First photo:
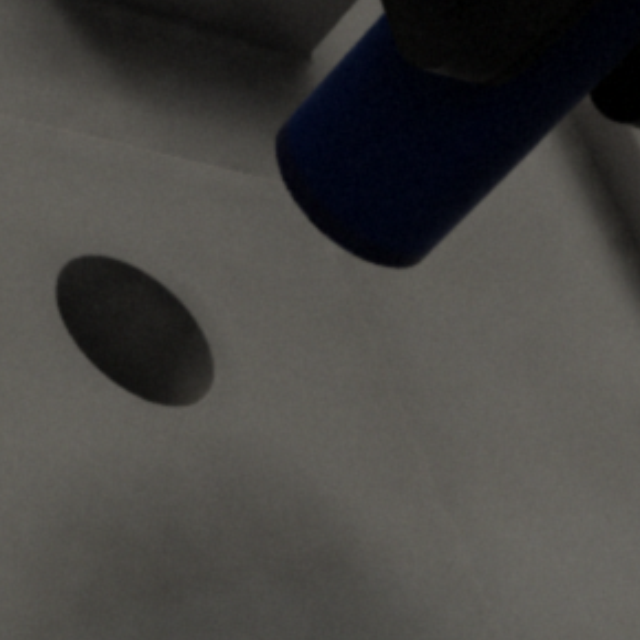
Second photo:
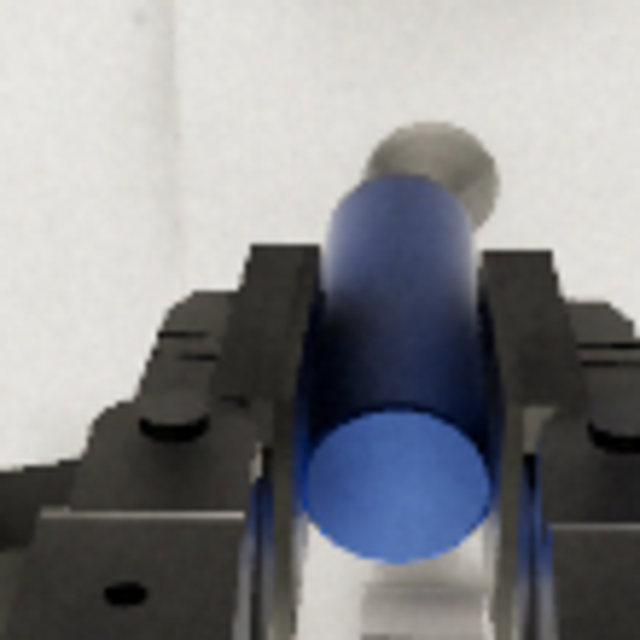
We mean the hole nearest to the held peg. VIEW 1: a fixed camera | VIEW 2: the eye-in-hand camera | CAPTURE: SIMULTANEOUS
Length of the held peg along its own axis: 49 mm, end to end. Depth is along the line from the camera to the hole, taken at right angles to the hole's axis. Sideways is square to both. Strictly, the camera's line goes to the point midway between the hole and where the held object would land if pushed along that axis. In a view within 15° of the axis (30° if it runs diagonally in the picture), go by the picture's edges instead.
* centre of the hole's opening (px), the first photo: [136, 329]
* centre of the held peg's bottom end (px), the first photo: [350, 195]
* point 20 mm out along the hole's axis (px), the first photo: [270, 180]
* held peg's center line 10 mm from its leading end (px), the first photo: [425, 115]
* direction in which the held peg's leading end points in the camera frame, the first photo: [-0.54, 0.53, 0.66]
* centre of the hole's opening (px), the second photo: [430, 185]
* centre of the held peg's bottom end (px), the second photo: [400, 238]
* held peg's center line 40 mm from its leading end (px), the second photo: [397, 432]
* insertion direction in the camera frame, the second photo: [0.01, -0.37, 0.93]
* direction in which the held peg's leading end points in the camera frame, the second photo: [0.00, -0.36, 0.93]
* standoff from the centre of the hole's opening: 24.2 mm
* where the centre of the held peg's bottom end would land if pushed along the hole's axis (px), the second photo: [402, 150]
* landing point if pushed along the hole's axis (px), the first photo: [183, 375]
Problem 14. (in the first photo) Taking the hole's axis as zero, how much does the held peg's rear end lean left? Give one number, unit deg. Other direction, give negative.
-1
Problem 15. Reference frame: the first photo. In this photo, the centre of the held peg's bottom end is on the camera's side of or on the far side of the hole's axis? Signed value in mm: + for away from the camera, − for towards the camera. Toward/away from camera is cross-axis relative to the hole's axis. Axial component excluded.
-0.3
